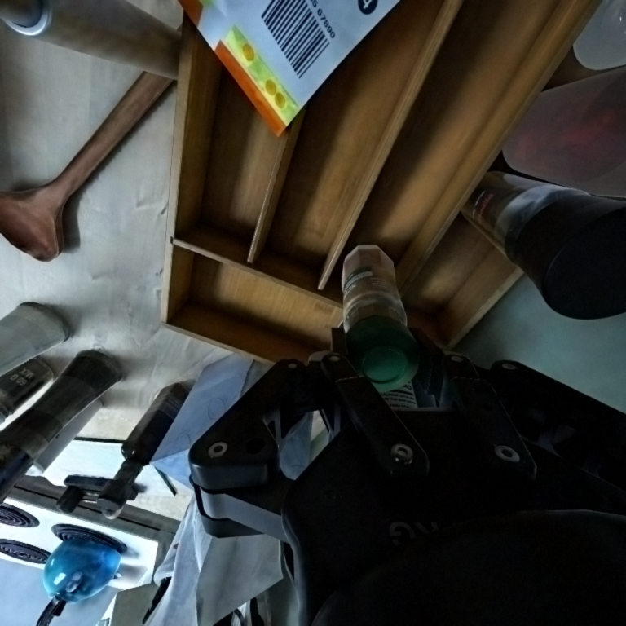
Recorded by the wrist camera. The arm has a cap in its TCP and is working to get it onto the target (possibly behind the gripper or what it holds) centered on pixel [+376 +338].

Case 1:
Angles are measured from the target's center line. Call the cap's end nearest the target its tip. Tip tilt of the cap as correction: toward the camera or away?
As correction, the tip should be tilted 6.2° toward the camera.
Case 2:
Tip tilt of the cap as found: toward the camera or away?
As found, the tip is tilted 6.2° away from the camera.
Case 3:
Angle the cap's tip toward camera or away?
toward
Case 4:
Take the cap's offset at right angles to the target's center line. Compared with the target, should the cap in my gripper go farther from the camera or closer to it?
It should go farther from the camera.
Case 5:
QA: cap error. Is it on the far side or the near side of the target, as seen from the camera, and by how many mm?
Near side, 2 mm
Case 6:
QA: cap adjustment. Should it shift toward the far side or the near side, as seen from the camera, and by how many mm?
Far side, 2 mm
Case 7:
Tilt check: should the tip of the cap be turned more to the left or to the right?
right
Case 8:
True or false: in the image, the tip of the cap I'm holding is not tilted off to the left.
False
